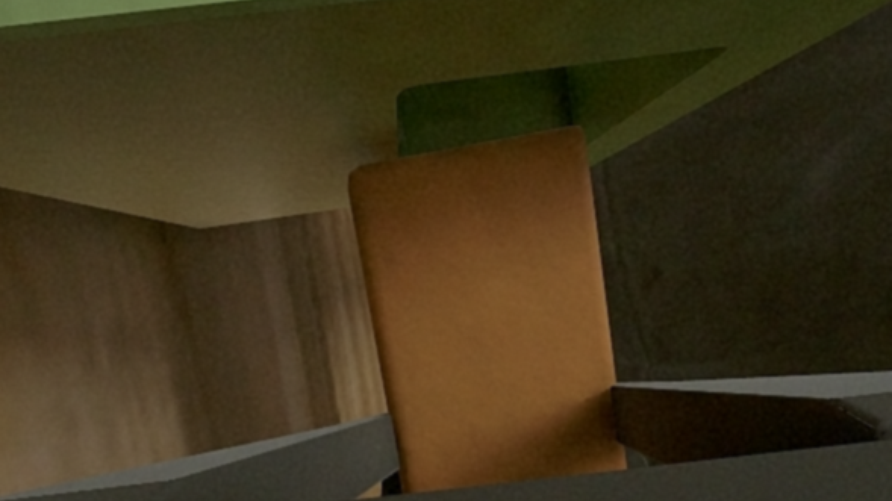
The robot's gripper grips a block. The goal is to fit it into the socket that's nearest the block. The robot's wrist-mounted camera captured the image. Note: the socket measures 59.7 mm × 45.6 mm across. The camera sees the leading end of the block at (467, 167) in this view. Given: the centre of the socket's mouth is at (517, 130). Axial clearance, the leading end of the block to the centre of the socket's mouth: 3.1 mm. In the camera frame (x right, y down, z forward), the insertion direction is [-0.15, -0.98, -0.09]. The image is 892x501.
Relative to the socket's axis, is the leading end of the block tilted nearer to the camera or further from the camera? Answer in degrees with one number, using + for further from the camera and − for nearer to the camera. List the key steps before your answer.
Leading end at (467, 167)
50 mm back along its center line: (501, 389)
If it were straight, that would be at (499, 391)
The difference has a component of 1.4 px further from the camera
At about 1.19 px/mm, that's 1.4 / 1.19 = 1.2 mm
Its back end leans asin(1.2 / 50) = 1° that way, so its leading end points nearer to the camera
Final answer: -1
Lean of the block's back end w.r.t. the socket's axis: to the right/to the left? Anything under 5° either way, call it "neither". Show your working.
Leading end at (467, 167)
50 mm back along its center line: (501, 389)
If it were straight, that would be at (499, 391)
The difference has a component of 1.7 px to the right
At about 4.42 px/mm, that's 1.7 / 4.42 = 0.4 mm
Its back end leans asin(0.4 / 50) = 0° that way
Final answer: neither
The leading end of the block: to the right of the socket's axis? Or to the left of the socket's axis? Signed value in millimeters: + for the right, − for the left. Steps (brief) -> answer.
Leading end at (467, 167), socket at (517, 130)
Gap along the axis ≈ 3.1 mm
Pushed straight in, it lands at (465, 153)
Its miss has a component of 54.3 px to the left
Scale that way ≈ 4.99 px/mm
Offset = 54.3 / 4.99 = 10.9 mm
Final answer: -10.9
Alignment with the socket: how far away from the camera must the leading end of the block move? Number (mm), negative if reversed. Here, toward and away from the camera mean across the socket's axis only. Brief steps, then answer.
Leading end at (467, 167), socket at (517, 130)
Gap along the axis ≈ 3.1 mm
Pushed straight in, it lands at (465, 153)
Its miss has a component of 13.1 px further from the camera
Scale that way ≈ 1.11 px/mm
Offset = 13.1 / 1.11 = 11.8 mm
Final answer: -11.8
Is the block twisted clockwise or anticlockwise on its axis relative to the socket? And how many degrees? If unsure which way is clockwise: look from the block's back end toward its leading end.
anticlockwise, 10°
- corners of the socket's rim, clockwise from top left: (396, 87), (736, 44), (577, 151), (398, 176)
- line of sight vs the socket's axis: 77°
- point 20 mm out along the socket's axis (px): (531, 235)
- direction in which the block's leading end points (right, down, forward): [-0.16, -0.98, -0.12]
